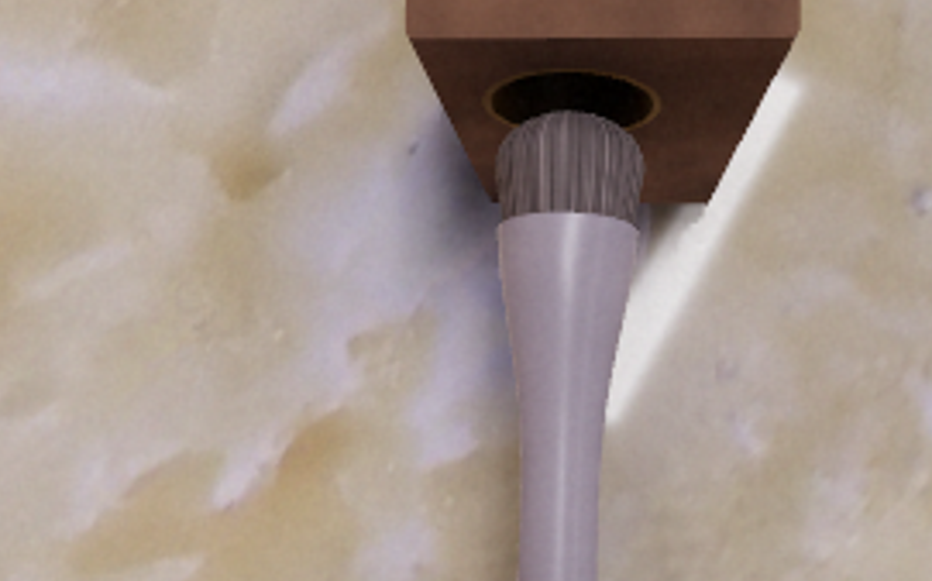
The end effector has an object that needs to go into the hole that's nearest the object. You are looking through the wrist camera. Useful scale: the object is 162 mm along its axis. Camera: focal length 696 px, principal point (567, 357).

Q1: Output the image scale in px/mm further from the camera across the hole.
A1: 3.7
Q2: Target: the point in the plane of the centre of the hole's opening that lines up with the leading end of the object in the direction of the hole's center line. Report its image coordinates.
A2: (571, 99)
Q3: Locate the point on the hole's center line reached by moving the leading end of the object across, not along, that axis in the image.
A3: (571, 125)
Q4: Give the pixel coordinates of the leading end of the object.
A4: (571, 118)
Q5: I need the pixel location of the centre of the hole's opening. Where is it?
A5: (571, 106)
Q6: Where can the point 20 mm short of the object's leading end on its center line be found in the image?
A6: (566, 290)
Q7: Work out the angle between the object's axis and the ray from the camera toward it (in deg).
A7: 66
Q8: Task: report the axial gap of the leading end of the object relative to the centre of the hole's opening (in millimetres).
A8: 2.3
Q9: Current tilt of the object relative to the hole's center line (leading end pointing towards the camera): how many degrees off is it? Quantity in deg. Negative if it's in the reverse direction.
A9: -1
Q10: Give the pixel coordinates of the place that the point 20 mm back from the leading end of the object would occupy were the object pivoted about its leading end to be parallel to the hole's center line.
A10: (567, 291)
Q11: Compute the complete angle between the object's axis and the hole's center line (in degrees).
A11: 1
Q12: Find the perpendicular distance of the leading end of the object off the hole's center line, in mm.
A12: 1.8
